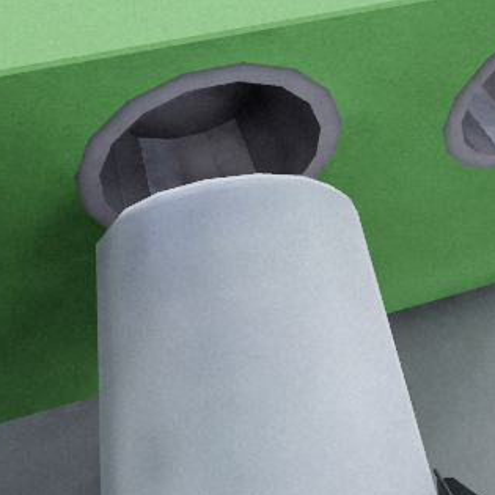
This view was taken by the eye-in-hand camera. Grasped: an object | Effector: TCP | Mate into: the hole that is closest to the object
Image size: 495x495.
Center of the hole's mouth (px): (214, 164)
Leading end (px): (225, 219)
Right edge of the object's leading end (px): (347, 198)
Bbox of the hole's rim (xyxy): [101, 83, 321, 230]
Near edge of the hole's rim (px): (190, 90)
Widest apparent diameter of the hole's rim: 228 px
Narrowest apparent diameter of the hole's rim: 137 px
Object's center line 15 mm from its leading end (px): (243, 336)
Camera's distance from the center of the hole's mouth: 9.5 cm
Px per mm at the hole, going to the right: 6.2
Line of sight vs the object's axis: 72°
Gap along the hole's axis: 12.6 mm
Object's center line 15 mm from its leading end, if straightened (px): (259, 324)
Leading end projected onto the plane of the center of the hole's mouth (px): (203, 150)
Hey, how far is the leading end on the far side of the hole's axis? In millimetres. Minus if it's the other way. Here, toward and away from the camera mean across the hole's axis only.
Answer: -4.5
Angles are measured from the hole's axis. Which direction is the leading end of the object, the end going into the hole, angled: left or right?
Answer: right
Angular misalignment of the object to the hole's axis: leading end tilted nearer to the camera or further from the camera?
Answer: Nearer
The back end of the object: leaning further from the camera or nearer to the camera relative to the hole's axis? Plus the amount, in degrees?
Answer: 12° further
